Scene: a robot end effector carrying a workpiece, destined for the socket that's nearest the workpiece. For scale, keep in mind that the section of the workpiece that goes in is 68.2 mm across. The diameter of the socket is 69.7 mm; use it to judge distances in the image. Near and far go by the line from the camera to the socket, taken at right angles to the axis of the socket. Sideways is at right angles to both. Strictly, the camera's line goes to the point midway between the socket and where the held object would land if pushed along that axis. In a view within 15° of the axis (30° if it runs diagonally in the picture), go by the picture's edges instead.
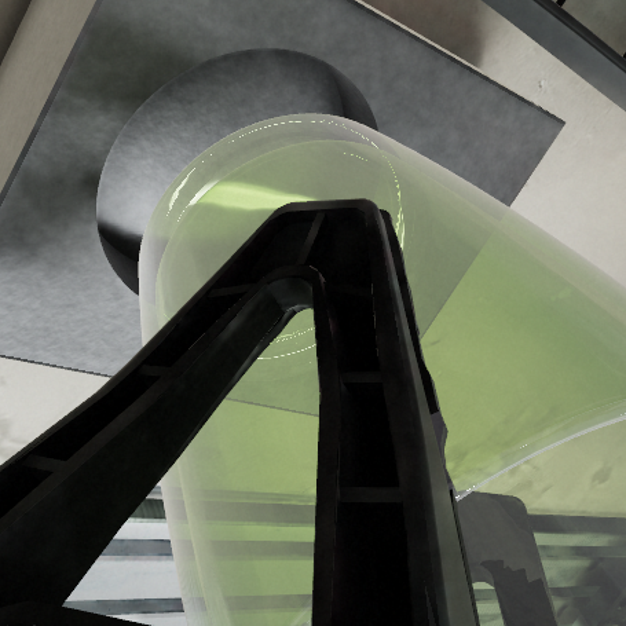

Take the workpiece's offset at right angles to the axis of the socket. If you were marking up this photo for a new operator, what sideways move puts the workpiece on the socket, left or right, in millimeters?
Right, 0.7 mm
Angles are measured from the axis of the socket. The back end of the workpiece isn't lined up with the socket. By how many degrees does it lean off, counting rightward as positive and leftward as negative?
-3°
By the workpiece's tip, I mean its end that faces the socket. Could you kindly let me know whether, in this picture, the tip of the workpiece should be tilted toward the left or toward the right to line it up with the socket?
The tip should be tilted toward the left.
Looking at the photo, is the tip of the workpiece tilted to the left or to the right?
To the right.
